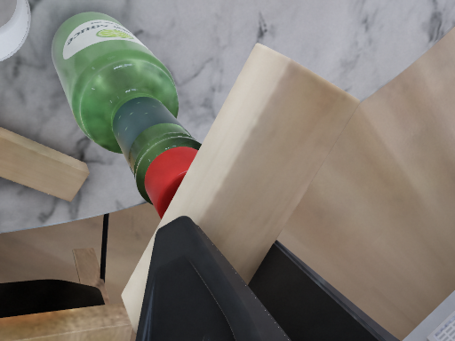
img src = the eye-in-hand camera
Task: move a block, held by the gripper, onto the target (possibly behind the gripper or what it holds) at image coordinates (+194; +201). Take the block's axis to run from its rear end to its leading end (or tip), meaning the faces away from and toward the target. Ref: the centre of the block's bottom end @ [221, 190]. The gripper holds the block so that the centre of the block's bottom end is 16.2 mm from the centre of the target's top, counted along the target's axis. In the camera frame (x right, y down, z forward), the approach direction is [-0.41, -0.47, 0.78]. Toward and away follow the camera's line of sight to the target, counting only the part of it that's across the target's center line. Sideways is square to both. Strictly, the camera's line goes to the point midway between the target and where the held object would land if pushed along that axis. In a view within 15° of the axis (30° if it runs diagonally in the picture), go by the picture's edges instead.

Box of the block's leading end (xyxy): [119, 41, 325, 304]
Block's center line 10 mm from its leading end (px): [237, 210]
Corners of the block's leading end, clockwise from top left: [255, 41], [325, 82], [194, 304], [119, 295]
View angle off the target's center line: 39.1 degrees
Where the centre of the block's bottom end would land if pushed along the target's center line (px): [199, 162]
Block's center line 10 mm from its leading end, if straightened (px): [237, 210]

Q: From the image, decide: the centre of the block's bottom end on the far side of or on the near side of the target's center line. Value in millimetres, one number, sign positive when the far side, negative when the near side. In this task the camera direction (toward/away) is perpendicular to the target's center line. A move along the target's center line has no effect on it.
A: -10.8

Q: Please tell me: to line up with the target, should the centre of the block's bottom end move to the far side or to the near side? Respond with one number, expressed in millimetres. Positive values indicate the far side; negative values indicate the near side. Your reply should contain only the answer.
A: 10.8

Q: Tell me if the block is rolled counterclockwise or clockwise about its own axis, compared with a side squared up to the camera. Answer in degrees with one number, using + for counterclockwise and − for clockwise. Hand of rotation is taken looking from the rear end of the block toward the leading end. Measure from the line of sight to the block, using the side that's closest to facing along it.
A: 25.7

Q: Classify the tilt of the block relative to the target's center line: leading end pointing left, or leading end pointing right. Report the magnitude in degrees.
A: 1.2 degrees left

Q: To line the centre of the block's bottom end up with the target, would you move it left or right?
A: Left

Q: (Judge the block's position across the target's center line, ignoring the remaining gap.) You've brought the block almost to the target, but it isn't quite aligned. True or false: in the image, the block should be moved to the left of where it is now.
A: True
